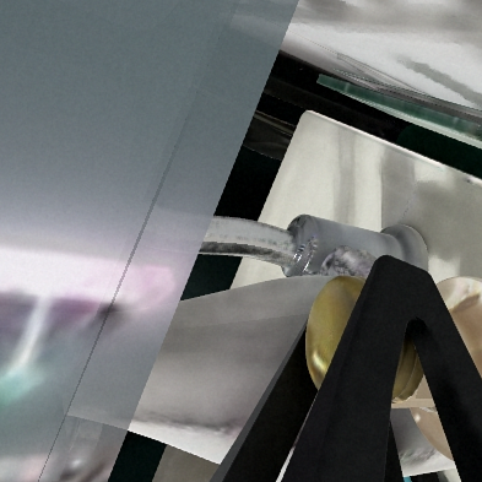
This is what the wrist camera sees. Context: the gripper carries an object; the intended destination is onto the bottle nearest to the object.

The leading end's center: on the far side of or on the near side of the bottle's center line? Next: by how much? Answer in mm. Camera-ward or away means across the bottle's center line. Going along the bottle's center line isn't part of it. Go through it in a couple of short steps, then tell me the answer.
Leading end at [393, 340], bottle at [394, 359]
Gap along the axis ≈ 5.5 mm
Pushed straight on, it lands at [409, 341]
Its miss has a component of 14.1 px to the near side
Scale that way ≈ 2.83 px/mm
Offset = 14.1 / 2.83 = 5.0 mm
So: near side, 5.0 mm
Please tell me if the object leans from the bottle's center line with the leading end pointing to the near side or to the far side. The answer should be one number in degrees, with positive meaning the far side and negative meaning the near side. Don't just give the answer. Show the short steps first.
If it were straight, the object would be seen about 46° from end-on
It's seen about 51° from end-on
Its rear end leans 51 - 46 = 5° to the far side, so its leading end points to the near side
So: -5
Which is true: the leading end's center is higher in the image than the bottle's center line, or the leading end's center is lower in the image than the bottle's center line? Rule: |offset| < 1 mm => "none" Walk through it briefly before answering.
Leading end at [393, 340], bottle at [394, 359]
Gap along the axis ≈ 5.5 mm
Pushed straight on, it lands at [409, 341]
Its miss has a component of 18.6 px toward the top of the picture
Scale that way ≈ 4.48 px/mm
Offset = 18.6 / 4.48 = 4.2 mm
So: higher
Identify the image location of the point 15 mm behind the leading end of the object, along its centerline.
[341, 335]
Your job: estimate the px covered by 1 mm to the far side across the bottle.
2.8
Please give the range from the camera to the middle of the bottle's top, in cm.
14.2 cm
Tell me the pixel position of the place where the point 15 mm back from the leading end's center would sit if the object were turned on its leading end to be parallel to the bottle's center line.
[345, 336]
